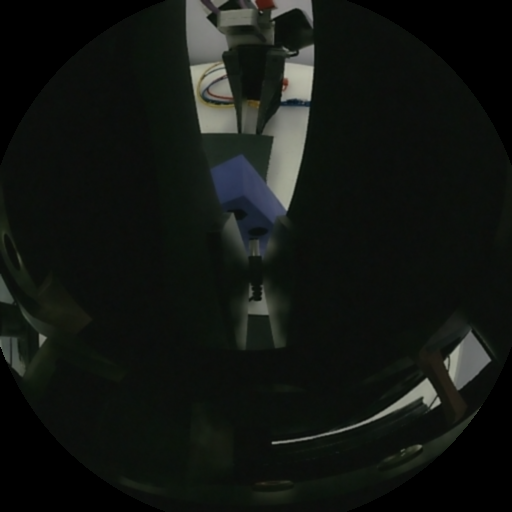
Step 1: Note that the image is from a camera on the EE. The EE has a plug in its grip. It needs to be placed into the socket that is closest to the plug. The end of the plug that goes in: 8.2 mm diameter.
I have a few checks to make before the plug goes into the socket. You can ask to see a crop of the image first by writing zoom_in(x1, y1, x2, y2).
zoom_in(210, 210, 310, 310)
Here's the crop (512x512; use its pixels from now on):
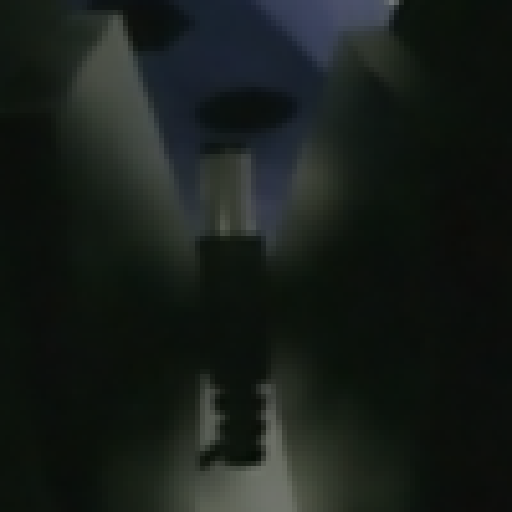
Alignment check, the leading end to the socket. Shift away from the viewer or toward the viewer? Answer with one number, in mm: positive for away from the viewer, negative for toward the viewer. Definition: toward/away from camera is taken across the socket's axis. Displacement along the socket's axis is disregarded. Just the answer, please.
-1
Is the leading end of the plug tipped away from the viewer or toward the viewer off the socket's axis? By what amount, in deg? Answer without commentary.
18° toward
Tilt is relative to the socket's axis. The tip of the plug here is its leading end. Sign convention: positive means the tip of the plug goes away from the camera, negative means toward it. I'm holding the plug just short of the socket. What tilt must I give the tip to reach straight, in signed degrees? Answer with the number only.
18
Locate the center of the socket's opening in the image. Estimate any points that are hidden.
[246, 111]
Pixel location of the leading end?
[223, 144]
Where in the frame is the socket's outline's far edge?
[247, 132]
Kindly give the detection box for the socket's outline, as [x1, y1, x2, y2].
[193, 88, 299, 132]
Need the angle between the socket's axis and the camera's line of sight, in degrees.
66
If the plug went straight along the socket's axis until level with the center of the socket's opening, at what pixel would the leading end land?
[221, 115]
